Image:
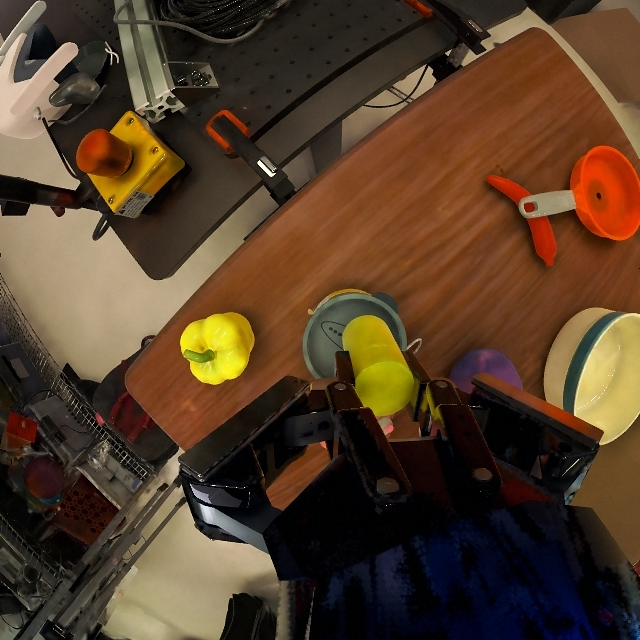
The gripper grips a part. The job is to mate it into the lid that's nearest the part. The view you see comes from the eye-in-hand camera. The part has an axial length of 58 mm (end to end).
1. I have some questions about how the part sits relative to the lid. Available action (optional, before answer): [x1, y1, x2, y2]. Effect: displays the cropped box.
[280, 230, 460, 410]
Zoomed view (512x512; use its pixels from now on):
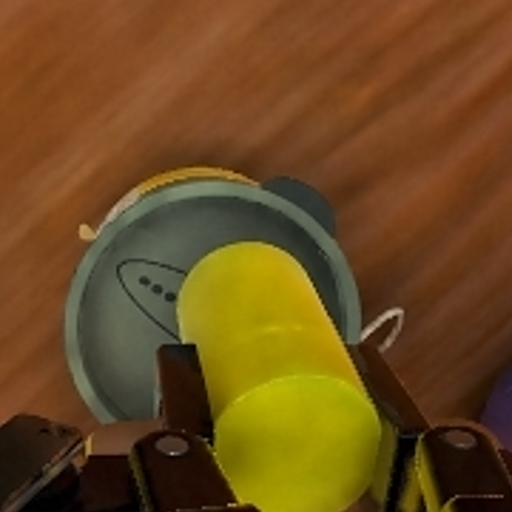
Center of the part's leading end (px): (245, 306)
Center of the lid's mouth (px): (214, 331)
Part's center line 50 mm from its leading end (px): (285, 430)
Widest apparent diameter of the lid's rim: 270 px
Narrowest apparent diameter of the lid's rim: 259 px
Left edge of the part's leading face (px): (176, 307)
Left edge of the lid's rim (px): (77, 330)
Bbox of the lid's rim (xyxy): [79, 197, 346, 456]
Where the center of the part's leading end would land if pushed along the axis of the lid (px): (244, 302)
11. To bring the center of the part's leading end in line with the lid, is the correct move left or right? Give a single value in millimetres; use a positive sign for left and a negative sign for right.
+6
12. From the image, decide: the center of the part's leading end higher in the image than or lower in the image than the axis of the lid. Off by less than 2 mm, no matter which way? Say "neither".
Higher
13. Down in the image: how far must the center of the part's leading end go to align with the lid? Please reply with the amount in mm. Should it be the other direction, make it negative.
+7
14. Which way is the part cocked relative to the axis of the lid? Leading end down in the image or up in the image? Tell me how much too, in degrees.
Up, 11.0°
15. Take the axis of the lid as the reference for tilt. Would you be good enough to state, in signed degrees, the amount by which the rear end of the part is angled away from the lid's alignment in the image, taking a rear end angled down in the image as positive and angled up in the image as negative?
+11.0°
